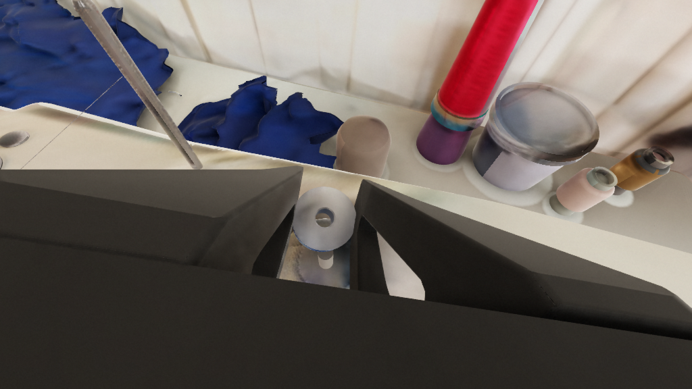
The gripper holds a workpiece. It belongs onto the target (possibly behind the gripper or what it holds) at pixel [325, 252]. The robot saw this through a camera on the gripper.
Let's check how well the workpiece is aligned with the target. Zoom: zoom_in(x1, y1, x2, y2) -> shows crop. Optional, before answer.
zoom_in(280, 160, 390, 270)
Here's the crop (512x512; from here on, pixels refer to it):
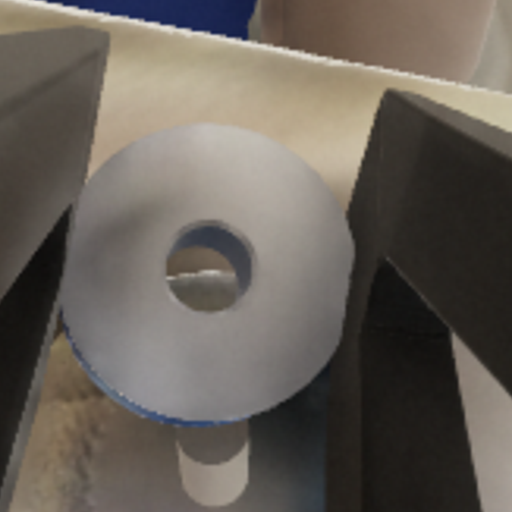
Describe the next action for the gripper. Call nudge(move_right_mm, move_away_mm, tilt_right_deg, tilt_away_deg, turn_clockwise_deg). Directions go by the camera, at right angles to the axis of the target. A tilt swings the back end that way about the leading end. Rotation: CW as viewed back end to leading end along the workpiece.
nudge(0.4, -9.4, -6, 16, 0)
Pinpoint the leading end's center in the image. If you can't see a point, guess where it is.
(197, 286)
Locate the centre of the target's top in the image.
(211, 429)
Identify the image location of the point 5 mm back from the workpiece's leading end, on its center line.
(204, 276)
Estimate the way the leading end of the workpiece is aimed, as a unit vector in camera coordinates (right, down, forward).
[-0.17, 0.23, 0.96]
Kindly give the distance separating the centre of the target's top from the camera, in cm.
10.6 cm
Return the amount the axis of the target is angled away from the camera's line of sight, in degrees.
17.8
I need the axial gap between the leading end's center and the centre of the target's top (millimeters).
6
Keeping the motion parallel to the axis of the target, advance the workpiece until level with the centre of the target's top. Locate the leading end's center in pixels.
(199, 315)
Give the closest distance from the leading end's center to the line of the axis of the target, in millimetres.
9
